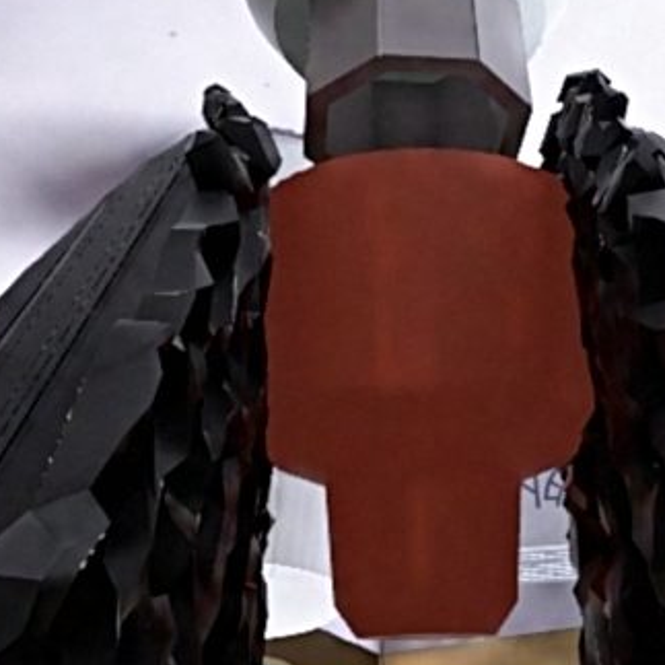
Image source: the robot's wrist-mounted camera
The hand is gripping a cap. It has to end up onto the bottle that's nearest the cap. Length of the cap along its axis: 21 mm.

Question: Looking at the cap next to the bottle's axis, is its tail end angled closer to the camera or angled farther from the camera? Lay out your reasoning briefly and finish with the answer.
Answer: If it were straight, the cap would be seen about 55° from end-on
It's seen about 67° from end-on
Its tail end leans 67 - 55 = 12° farther from the camera, so its leading end points closer to the camera
Final answer: farther

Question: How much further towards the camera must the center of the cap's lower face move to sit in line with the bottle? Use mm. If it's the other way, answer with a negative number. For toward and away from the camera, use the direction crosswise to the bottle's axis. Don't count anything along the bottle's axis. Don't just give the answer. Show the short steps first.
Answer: Leading end at (418, 224), bottle at (415, 133)
Gap along the axis ≈ 6.5 mm
Pushed straight on, it lands at (415, 136)
Its miss has a component of 2.5 px farther from the camera
Scale that way ≈ 10.54 px/mm
Offset = 2.5 / 10.54 = 0.2 mm
Final answer: 0.2

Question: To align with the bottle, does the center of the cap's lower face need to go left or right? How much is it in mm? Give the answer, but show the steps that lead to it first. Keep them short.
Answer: Leading end at (418, 224), bottle at (415, 133)
Gap along the axis ≈ 6.5 mm
Pushed straight on, it lands at (415, 136)
Its miss has a component of 0.4 px right
Scale that way ≈ 16.53 px/mm
Offset = 0.4 / 16.53 = 0.0 mm
Final answer: 0.0 mm

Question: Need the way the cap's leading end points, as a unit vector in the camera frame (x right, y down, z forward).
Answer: [-0.03, -0.88, 0.47]
